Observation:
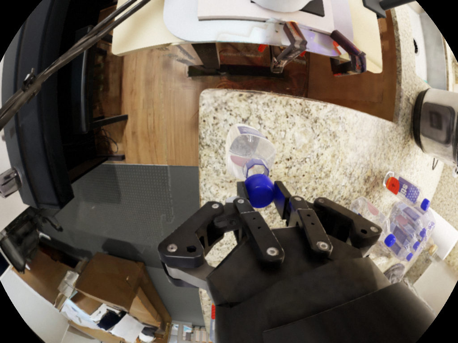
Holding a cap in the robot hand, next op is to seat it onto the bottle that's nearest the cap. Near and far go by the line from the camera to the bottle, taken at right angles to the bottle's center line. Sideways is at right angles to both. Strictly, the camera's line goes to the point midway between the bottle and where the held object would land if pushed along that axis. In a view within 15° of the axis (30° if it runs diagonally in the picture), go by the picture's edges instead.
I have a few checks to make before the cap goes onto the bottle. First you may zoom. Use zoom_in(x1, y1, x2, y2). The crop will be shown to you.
zoom_in(200, 140, 300, 240)
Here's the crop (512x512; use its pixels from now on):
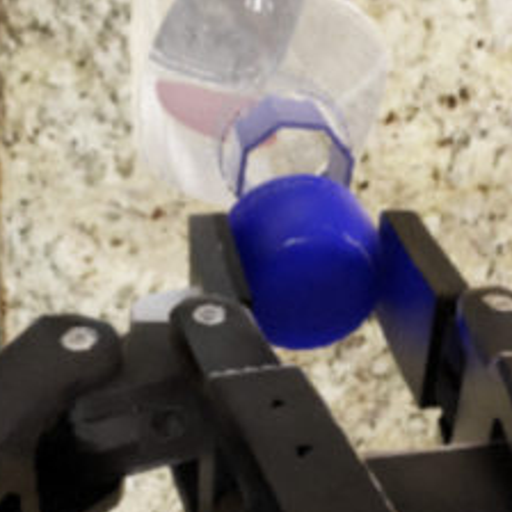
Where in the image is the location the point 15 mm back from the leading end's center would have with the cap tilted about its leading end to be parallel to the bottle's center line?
[306, 274]
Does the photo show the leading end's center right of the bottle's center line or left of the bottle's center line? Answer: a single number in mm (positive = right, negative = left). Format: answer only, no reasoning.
-5.1
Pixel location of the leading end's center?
[293, 238]
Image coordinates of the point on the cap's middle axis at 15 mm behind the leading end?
[305, 280]
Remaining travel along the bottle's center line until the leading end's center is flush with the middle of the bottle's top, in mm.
14.2 mm
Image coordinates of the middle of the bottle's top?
[295, 177]
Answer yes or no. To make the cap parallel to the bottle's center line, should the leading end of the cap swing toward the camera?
no
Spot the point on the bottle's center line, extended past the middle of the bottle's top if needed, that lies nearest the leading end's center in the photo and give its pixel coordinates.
[308, 205]
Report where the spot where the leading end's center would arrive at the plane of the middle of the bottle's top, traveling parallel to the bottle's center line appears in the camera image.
[282, 207]
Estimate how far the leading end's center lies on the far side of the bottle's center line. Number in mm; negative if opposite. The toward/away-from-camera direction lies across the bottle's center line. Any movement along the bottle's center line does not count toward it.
5.7
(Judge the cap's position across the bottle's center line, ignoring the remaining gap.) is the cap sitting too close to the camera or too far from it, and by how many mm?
too far from the camera, 5.7 mm
